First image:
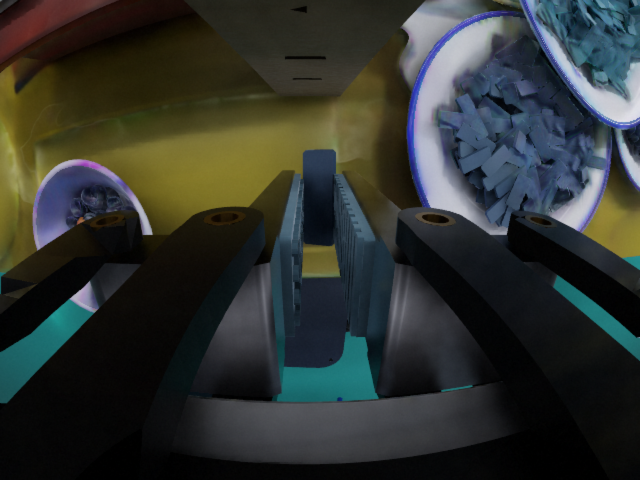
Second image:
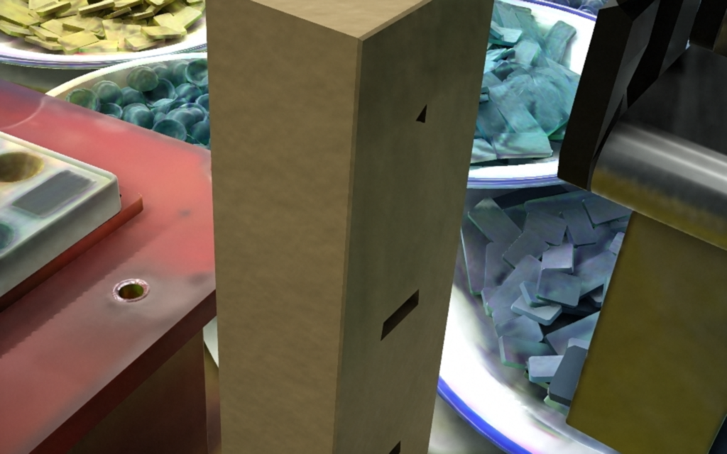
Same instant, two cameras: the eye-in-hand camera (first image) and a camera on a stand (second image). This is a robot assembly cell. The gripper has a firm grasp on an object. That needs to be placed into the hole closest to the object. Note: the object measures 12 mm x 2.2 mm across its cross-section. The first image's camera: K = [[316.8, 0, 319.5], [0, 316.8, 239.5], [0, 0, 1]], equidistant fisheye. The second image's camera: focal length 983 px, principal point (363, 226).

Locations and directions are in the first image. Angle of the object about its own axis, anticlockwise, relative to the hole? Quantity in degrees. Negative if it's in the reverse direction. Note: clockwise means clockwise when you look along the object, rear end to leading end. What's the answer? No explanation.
23

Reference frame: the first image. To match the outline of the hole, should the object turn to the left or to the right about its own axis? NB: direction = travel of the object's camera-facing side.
Right

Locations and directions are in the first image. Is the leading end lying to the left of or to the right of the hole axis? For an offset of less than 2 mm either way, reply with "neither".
Right

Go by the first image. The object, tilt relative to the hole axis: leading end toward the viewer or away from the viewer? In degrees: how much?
7° away
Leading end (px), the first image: (318, 149)
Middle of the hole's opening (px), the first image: (305, 57)
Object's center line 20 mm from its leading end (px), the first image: (318, 205)
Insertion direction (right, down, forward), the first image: [0.01, -0.94, -0.34]
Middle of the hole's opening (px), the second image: (400, 313)
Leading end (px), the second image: (556, 369)
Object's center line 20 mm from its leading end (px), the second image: (657, 405)
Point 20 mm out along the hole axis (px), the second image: (486, 355)
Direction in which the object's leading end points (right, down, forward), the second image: [-0.83, -0.27, 0.49]
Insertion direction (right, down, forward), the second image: [-0.83, -0.37, 0.42]
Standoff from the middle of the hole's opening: 33 mm
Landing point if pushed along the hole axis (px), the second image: (413, 301)
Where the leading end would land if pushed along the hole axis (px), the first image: (320, 57)

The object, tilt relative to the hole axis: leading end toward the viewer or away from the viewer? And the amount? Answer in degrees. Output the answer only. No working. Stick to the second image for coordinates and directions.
5° away

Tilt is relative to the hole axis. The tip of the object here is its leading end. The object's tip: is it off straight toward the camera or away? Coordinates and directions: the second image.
Away, by 5°.

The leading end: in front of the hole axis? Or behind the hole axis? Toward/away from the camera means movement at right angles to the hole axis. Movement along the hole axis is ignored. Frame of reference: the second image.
Behind

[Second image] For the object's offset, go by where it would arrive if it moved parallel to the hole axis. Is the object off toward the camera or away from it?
away
